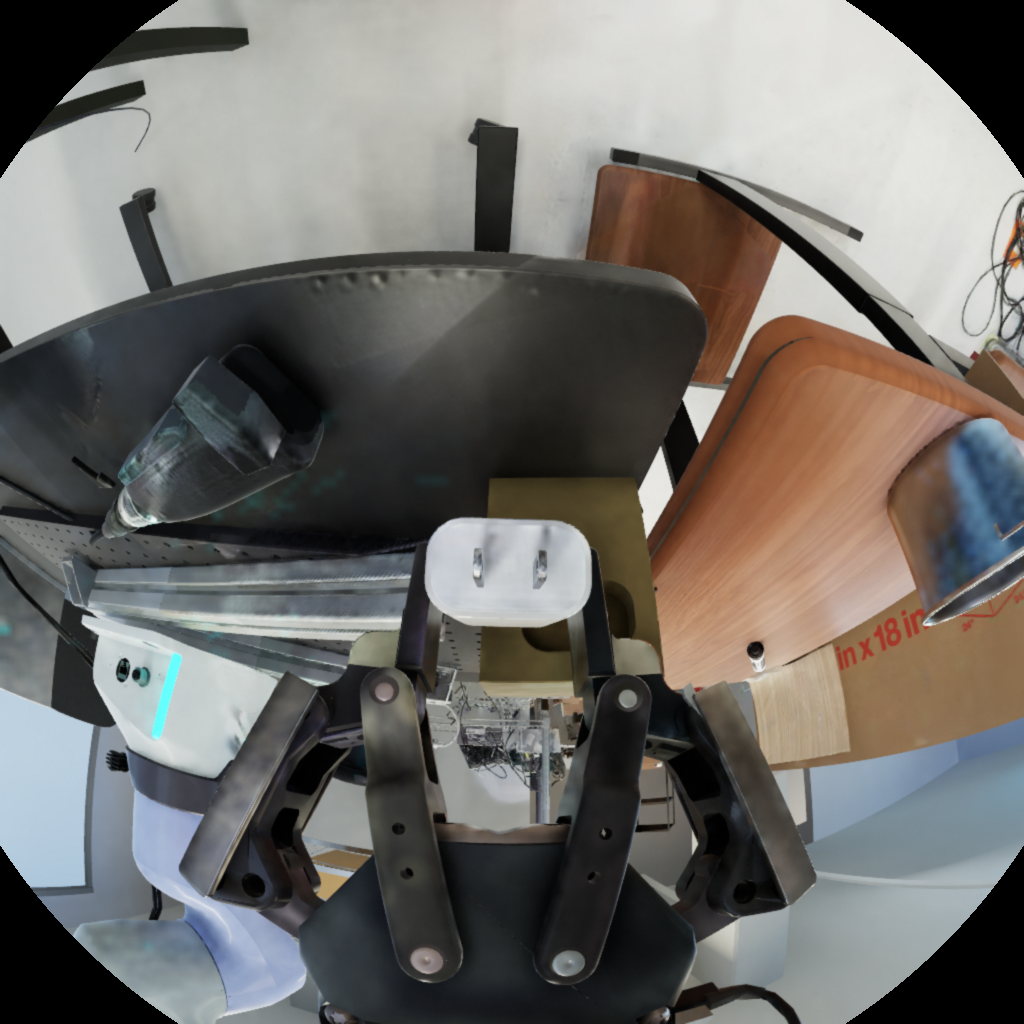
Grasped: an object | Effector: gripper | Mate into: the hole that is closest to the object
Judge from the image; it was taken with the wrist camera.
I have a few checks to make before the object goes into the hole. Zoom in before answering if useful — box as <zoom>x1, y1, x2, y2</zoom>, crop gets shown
<zoom>290, 300, 690, 700</zoom>
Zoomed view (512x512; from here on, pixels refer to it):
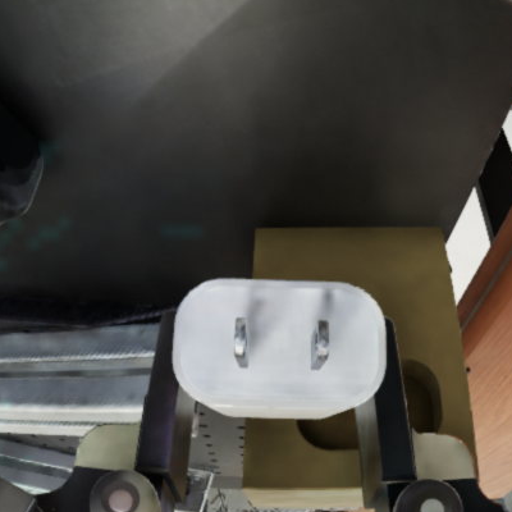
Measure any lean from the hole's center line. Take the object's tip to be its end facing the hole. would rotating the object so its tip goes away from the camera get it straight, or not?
no
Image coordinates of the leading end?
x=276, y=373
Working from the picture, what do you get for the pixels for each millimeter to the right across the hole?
3.4
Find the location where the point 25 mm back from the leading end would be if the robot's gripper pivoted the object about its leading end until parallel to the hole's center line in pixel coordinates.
x=270, y=330
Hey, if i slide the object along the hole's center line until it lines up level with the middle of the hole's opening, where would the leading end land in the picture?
x=279, y=395
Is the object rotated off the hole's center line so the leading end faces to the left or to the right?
left
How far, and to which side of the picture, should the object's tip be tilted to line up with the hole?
5.5° to the right
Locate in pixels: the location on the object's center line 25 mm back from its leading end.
x=277, y=360
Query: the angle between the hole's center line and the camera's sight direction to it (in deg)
20.6°
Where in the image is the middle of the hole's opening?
x=369, y=403
